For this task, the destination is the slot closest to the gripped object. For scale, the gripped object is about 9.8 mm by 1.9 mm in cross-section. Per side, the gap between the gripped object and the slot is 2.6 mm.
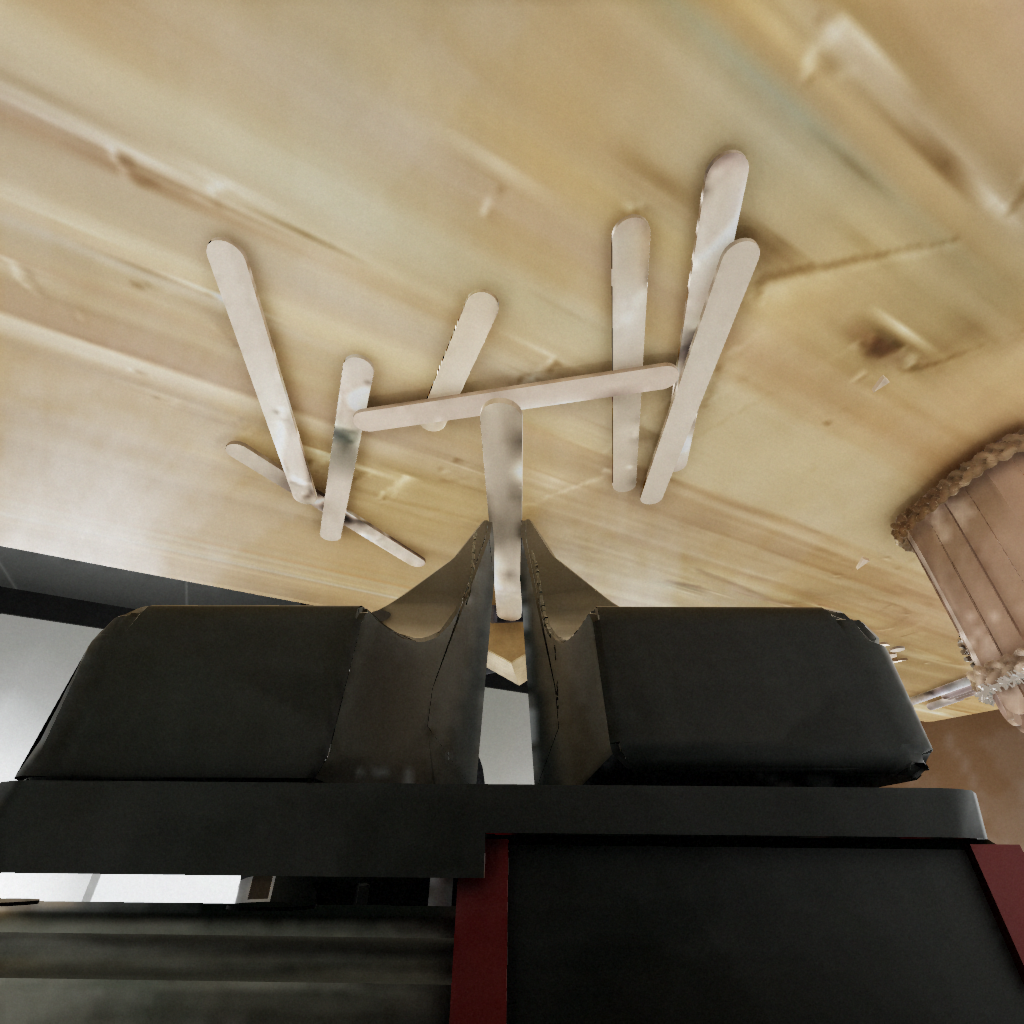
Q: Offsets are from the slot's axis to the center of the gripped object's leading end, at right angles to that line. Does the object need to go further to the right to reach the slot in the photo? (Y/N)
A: Y
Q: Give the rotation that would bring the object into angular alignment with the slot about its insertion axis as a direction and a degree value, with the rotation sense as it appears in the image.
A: anticlockwise 5.8 deg
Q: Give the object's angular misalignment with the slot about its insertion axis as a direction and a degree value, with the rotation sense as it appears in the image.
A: clockwise 5.8 deg
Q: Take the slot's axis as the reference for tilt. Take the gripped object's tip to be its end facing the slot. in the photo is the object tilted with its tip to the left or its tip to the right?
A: left
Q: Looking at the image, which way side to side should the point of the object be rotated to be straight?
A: Right
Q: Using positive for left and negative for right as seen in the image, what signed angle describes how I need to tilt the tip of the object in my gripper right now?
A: -6.0°
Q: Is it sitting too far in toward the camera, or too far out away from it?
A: Too far in toward the camera
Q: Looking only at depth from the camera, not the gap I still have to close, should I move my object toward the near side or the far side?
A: Toward the far side.
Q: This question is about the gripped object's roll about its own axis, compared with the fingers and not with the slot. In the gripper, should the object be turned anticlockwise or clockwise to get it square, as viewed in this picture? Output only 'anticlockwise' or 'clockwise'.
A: anticlockwise
